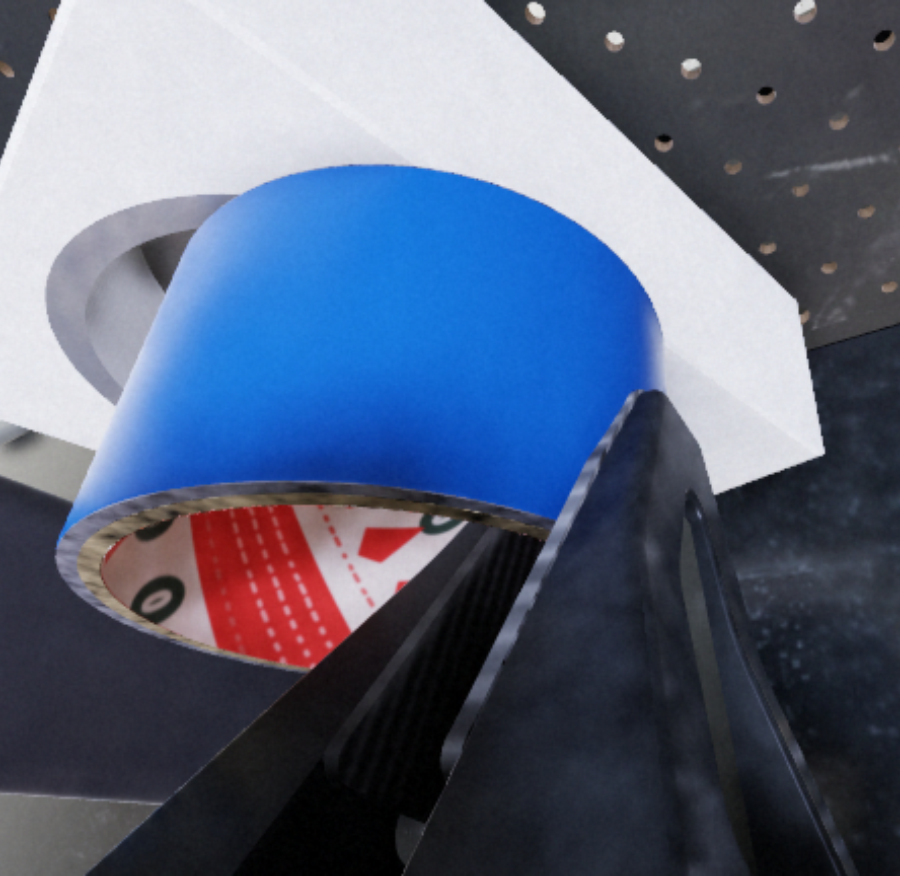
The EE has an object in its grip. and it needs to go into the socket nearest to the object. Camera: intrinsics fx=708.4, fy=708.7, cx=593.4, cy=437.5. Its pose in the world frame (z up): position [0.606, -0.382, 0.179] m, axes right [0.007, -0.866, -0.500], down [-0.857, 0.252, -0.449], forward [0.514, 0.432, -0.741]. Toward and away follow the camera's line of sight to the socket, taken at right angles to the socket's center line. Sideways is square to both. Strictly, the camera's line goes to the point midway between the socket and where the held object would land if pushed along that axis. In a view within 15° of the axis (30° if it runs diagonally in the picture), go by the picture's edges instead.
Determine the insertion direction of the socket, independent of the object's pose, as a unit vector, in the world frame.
[1.00, 0.00, 0.00]

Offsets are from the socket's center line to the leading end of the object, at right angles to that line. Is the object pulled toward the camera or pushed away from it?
pulled

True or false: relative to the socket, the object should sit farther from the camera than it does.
True

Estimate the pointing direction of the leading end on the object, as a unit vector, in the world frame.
[1.00, 0.01, -0.01]

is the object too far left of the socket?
no

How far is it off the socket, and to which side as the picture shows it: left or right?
16.8 mm to the right

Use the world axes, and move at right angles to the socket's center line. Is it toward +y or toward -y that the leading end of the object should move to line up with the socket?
+y

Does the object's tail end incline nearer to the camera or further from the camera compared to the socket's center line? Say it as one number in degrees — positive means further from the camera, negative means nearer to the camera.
-1

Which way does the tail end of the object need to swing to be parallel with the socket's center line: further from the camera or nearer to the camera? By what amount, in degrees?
Further, 1°

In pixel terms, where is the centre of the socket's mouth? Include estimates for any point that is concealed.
(333, 389)

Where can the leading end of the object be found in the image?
(433, 359)

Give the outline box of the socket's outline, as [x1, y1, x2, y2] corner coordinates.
[85, 225, 545, 486]

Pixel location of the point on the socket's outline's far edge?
(324, 480)

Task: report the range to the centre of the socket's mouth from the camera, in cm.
15.1 cm

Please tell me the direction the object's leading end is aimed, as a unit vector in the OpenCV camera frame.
[0.00, -0.85, 0.53]

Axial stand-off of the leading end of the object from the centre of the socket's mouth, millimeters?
2.2 mm

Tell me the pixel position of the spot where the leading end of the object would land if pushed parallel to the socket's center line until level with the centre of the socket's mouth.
(435, 349)

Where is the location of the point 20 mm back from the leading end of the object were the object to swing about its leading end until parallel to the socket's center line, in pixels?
(419, 454)
